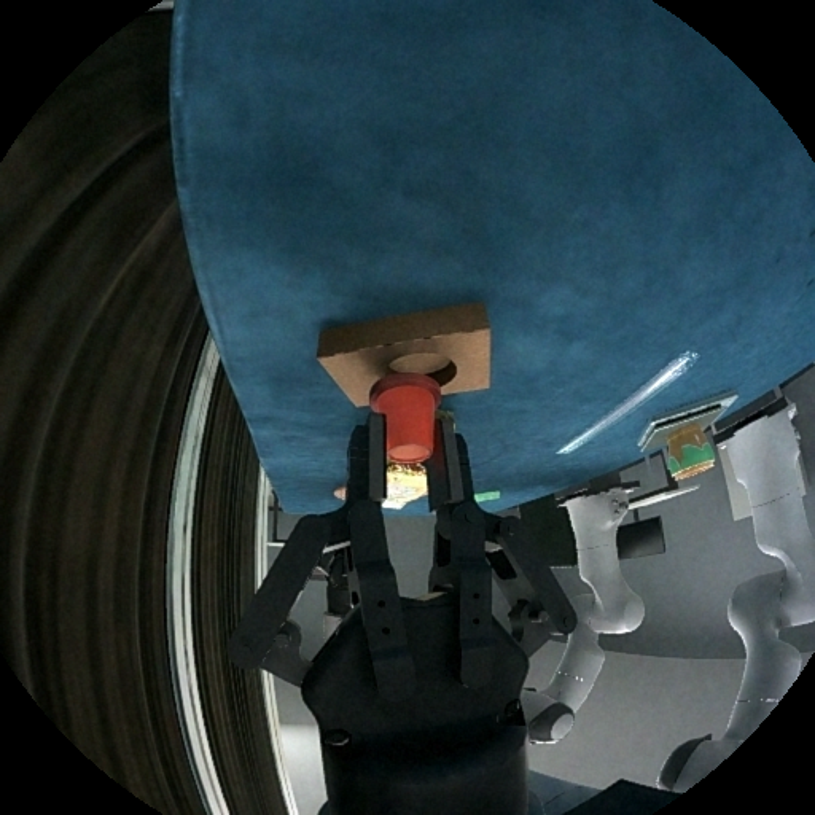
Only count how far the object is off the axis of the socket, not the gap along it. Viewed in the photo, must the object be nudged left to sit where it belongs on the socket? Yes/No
No

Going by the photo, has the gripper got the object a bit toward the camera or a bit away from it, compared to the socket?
A bit toward the camera, 3.1 mm.

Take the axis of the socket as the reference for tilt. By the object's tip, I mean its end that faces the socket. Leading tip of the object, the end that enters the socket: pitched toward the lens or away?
Away
